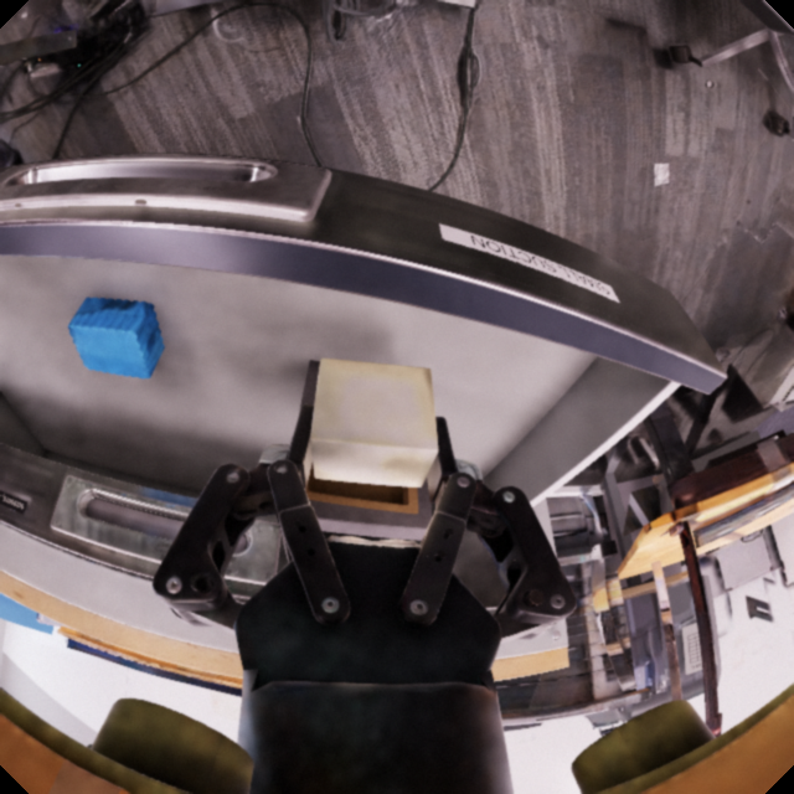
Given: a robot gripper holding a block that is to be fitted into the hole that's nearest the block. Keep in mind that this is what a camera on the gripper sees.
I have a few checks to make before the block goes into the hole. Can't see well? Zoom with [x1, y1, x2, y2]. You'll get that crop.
[260, 350, 470, 560]
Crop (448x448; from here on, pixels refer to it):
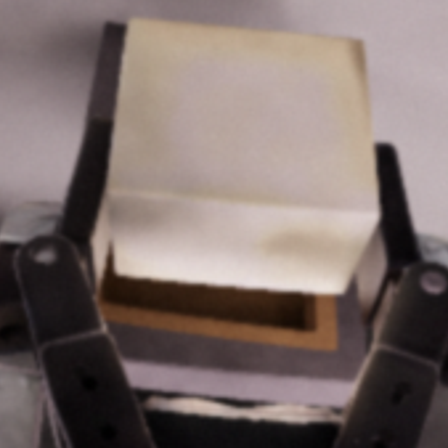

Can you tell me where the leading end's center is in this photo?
(232, 202)

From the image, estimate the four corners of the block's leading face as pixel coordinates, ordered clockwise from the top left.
(132, 115), (337, 133), (343, 296), (111, 279)

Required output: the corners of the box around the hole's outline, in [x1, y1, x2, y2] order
[97, 145, 316, 332]

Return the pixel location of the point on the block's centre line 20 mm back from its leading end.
(239, 160)

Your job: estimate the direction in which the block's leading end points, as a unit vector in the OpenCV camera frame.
[-0.15, 0.58, 0.80]

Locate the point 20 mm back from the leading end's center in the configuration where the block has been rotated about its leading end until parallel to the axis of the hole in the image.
(250, 157)

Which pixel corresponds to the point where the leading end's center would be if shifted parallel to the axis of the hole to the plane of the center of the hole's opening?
(214, 245)

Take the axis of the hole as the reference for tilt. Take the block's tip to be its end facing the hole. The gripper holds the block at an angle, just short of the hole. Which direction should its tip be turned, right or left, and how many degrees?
Left, 6 degrees

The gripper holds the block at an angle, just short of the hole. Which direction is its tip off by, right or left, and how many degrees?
Right, 6 degrees

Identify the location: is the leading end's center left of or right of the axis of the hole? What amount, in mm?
1 mm right

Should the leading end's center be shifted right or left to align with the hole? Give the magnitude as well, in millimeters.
1 mm left

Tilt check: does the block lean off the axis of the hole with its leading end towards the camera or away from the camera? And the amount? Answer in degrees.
5 degrees away

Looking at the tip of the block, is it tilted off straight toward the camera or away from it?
Away

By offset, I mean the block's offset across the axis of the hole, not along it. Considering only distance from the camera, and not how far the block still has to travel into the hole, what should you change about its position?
Move it farther from the camera

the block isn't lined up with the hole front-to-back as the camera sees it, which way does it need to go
back, away from the camera

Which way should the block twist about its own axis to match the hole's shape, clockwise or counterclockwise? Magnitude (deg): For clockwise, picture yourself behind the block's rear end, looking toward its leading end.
1 degree clockwise

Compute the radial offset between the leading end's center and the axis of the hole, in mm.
3
